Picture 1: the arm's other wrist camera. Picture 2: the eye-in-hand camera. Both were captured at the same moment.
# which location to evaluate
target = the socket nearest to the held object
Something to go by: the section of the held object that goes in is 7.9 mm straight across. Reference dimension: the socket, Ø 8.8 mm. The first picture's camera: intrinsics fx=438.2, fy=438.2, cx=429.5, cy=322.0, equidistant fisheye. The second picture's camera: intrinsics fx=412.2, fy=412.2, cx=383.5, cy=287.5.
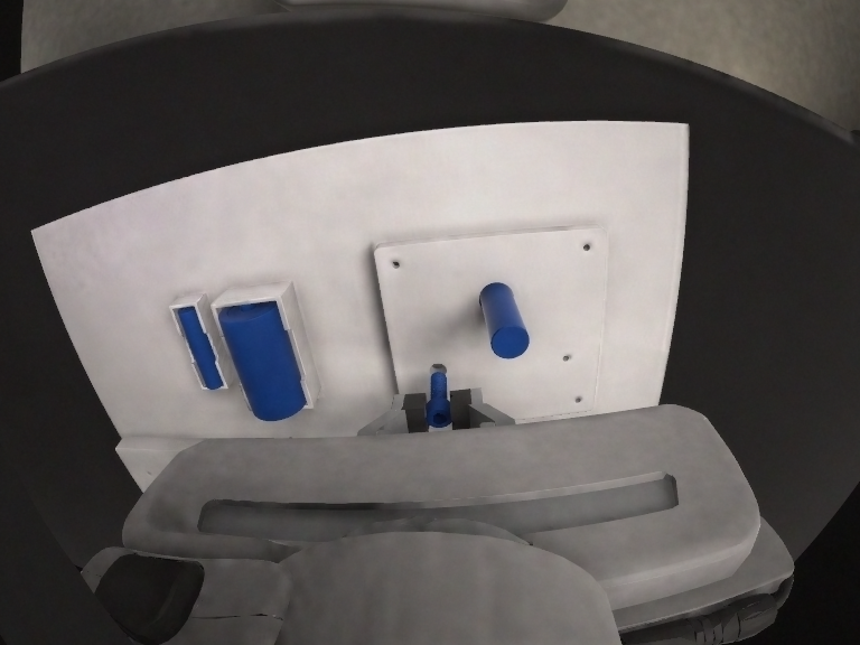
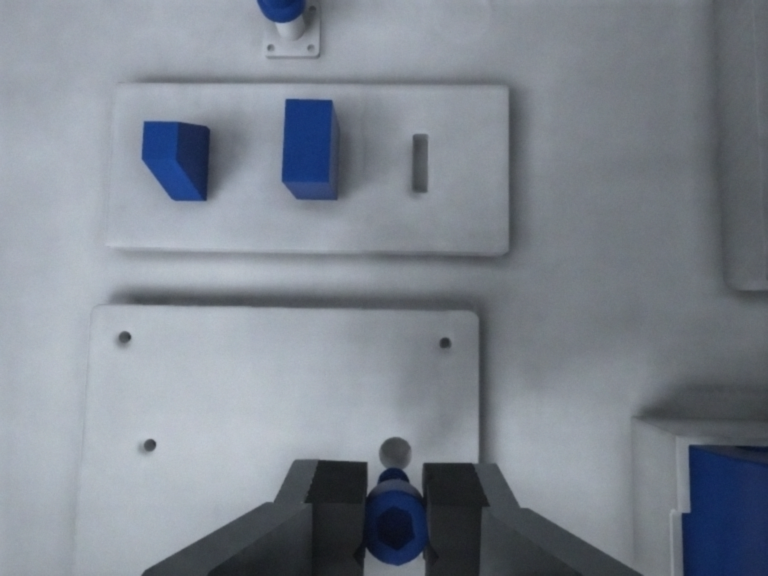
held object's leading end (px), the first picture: (438, 377)
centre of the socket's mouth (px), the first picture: (438, 370)
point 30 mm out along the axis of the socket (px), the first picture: (438, 406)
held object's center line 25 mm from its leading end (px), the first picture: (439, 414)
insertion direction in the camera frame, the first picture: [0.01, -0.46, 0.89]
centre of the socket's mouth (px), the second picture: (395, 454)
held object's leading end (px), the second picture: (393, 484)
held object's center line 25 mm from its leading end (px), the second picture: (395, 521)
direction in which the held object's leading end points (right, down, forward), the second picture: [0.01, 0.19, 0.98]
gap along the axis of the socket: 11 mm
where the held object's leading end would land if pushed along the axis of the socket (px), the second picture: (393, 467)
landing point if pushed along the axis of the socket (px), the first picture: (438, 365)

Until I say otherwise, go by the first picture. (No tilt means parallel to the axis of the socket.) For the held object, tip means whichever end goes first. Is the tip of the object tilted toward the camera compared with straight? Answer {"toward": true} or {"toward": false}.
{"toward": true}

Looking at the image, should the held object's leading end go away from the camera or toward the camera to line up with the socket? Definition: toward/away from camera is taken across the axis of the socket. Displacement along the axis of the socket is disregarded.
away

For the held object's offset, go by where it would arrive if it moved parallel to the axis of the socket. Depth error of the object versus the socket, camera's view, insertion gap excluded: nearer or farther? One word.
nearer

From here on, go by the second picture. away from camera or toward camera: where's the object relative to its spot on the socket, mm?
away from camera, 3 mm
